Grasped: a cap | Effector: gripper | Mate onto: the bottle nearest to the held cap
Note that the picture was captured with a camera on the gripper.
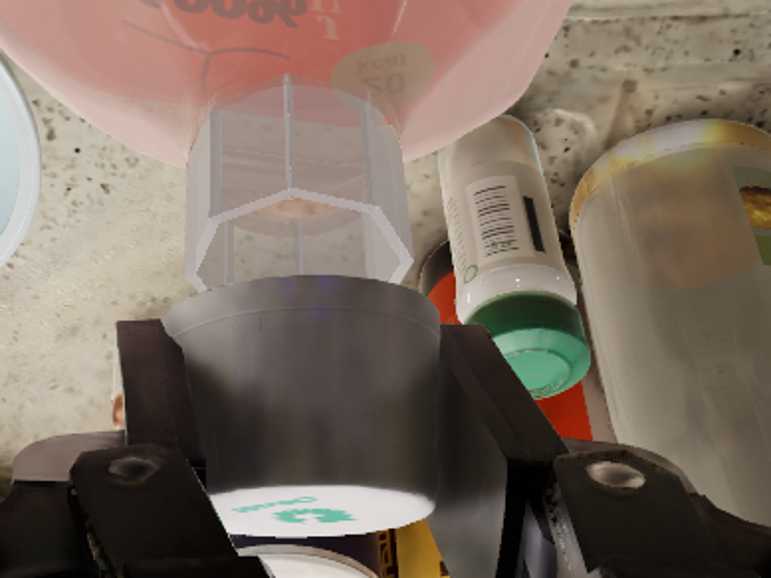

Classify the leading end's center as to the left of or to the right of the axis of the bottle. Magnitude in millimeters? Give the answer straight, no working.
left, 0.2 mm
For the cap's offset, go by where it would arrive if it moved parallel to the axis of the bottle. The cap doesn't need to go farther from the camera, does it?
No, it doesn't.
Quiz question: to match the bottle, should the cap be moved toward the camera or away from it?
Toward it
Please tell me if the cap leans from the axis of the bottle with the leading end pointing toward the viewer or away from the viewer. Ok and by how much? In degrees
toward, 21°
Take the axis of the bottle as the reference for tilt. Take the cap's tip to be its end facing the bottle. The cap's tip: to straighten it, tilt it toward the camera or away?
Away, by 21°.
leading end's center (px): (297, 322)
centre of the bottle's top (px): (296, 267)
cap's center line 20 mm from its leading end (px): (304, 485)
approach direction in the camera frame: [0.09, -0.77, 0.63]
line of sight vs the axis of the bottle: 48°
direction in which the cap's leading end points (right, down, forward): [0.02, -0.95, 0.32]
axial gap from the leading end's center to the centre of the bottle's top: 6.6 mm
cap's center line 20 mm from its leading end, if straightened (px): (302, 460)
